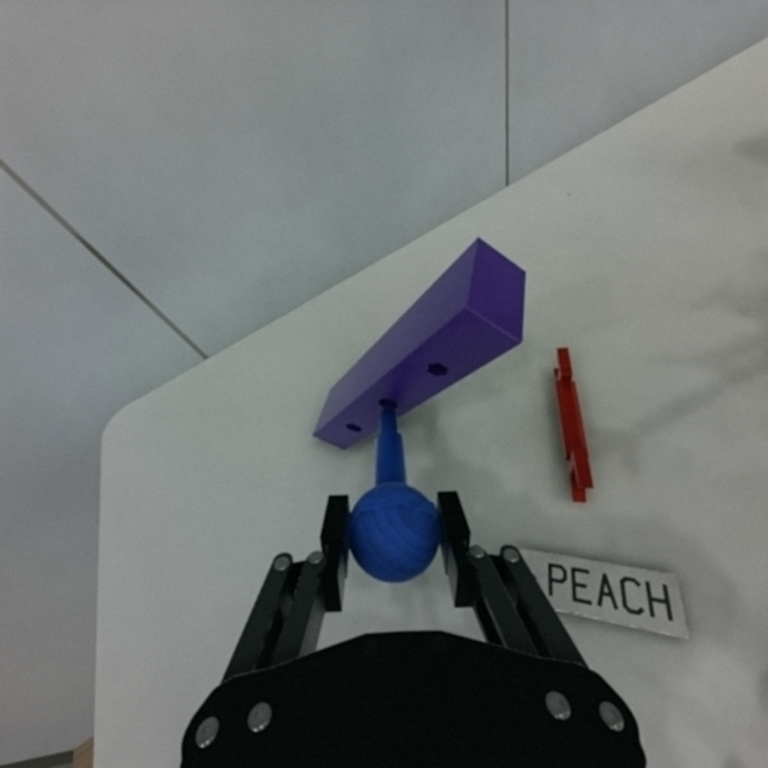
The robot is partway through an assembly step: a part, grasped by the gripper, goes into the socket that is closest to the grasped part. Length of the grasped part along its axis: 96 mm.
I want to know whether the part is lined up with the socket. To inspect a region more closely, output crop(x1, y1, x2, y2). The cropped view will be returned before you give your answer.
crop(330, 370, 430, 470)
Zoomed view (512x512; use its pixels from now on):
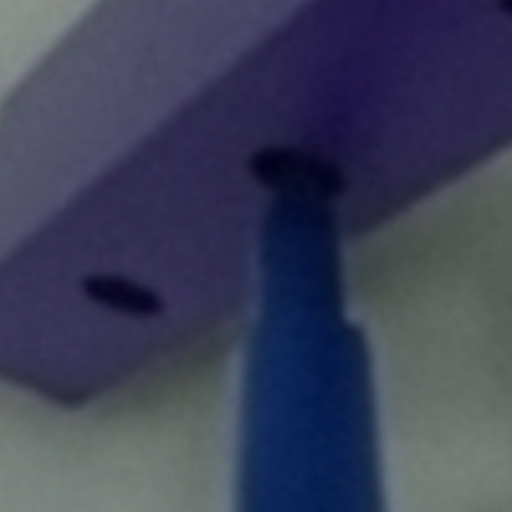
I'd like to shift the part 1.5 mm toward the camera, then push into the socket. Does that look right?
No. Tilt the part's back end 10 degrees left and 28 degrees away from the camera, pivoting on its leading end. Then make that move, and guide it straight in.
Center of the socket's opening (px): (297, 174)
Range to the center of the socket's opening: 20.0 cm
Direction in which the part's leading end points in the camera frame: [-0.02, -0.52, 0.85]
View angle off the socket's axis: 61 degrees
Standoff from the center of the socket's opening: 0.9 mm
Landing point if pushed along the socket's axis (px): (298, 181)
